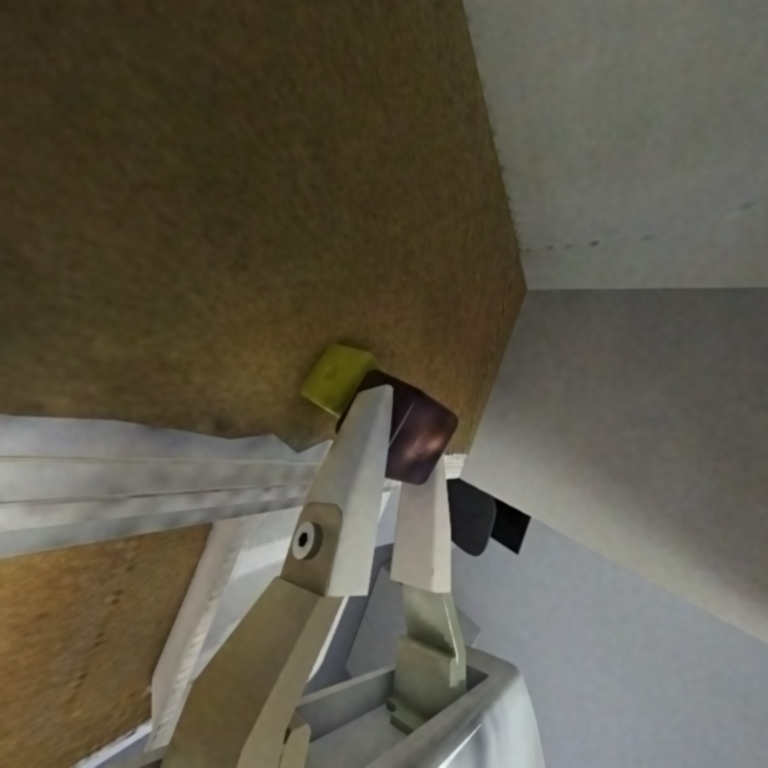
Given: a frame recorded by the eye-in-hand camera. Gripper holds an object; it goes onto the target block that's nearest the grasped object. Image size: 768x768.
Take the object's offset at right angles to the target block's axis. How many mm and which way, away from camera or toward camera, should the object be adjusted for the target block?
2 mm away from the camera.
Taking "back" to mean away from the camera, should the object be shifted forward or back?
back
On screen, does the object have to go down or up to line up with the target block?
Up
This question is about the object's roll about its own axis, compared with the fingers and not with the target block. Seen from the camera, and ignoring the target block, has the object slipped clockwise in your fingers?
No
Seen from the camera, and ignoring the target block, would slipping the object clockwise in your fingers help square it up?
Yes
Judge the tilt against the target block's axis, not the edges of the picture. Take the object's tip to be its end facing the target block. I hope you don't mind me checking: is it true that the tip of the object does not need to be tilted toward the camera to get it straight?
No
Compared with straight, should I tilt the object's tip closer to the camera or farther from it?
Closer to the camera.
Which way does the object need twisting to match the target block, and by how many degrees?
Clockwise, 8°
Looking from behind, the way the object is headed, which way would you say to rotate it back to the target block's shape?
Clockwise.
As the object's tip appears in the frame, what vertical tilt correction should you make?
Tip tilted down
